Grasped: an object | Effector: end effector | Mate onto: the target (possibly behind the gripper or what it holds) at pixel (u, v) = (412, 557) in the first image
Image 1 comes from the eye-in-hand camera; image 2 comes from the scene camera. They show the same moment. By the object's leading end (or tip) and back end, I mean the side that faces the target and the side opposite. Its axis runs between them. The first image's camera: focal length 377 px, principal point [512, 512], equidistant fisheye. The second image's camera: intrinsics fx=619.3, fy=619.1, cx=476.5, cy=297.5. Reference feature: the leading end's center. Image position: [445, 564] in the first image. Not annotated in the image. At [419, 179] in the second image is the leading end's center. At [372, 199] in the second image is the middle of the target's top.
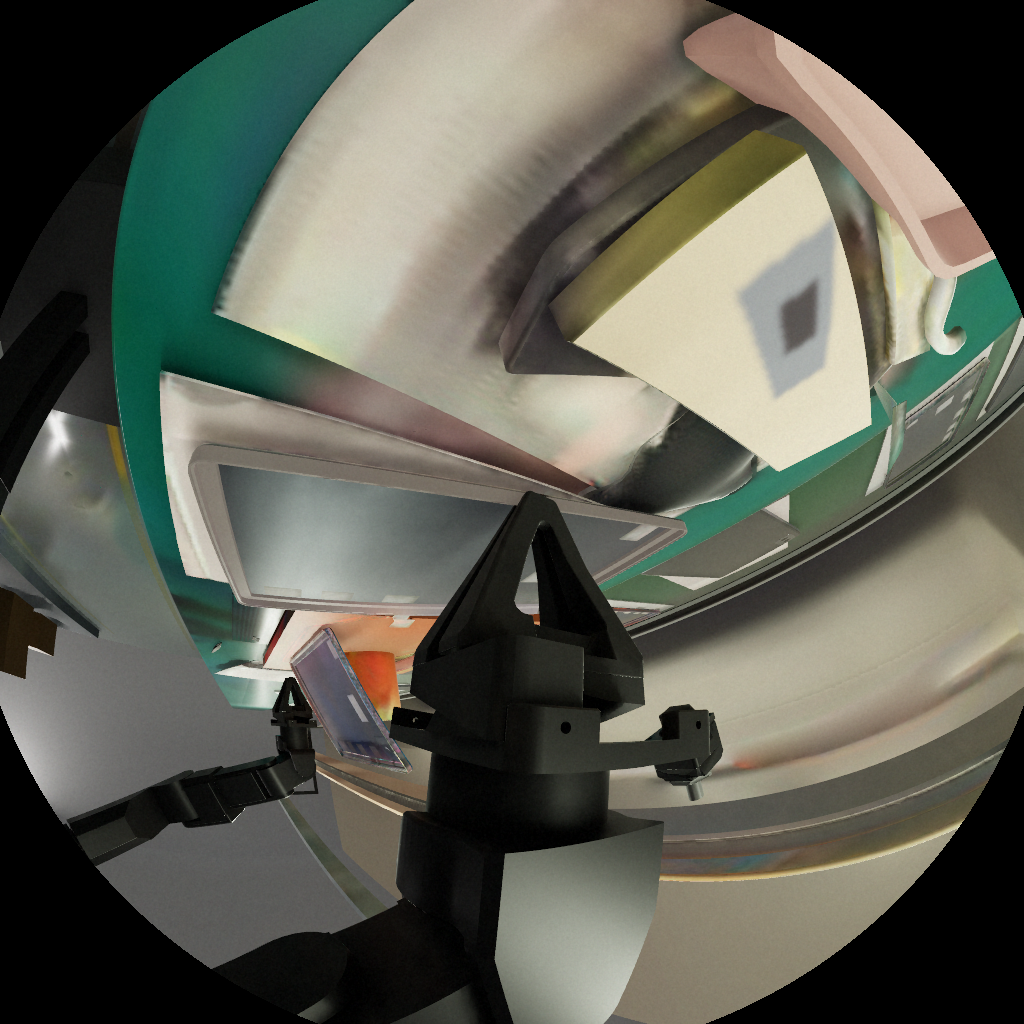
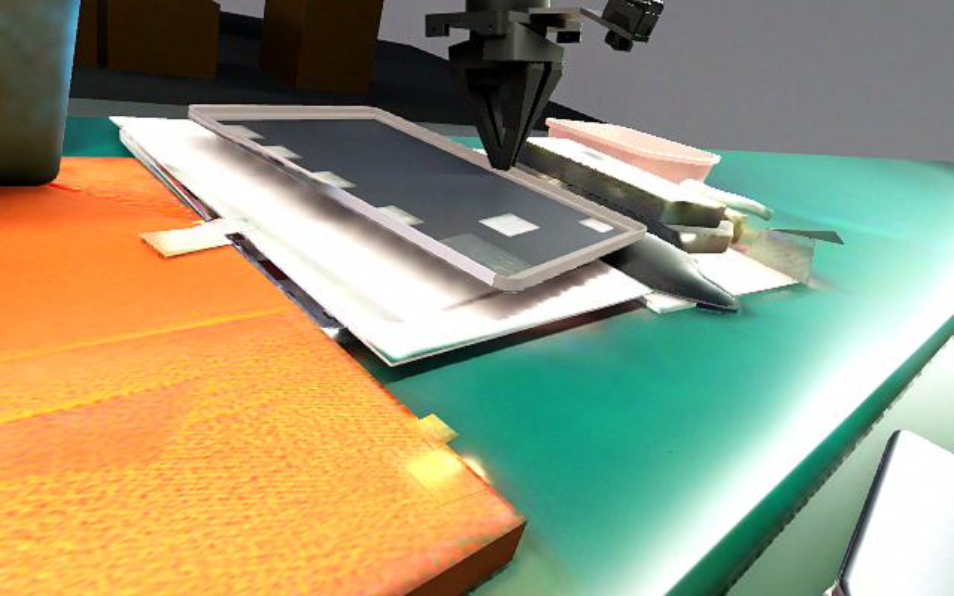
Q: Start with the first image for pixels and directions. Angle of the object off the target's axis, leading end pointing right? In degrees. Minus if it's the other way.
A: 0
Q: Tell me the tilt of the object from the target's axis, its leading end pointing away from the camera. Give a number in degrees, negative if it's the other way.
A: -1
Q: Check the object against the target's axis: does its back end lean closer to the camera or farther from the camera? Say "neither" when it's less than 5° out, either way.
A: neither
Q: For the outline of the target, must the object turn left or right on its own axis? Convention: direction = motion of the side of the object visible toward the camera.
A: Right
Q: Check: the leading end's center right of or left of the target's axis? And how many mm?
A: 20.4 mm right
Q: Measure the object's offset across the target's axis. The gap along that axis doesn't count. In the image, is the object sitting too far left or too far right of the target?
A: Right
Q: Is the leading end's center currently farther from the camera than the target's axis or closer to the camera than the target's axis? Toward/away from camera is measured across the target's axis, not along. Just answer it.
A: Closer
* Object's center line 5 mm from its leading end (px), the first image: [446, 572]
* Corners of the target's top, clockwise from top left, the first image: [153, 370], [665, 526], [504, 611], [185, 575]
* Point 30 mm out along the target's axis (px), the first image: [415, 601]
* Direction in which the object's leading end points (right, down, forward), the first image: [-0.17, -0.87, 0.47]
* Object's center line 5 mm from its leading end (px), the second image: [420, 172]
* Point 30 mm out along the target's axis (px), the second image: [380, 153]
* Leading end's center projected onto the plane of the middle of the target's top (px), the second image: [414, 202]
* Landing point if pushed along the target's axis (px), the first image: [443, 540]
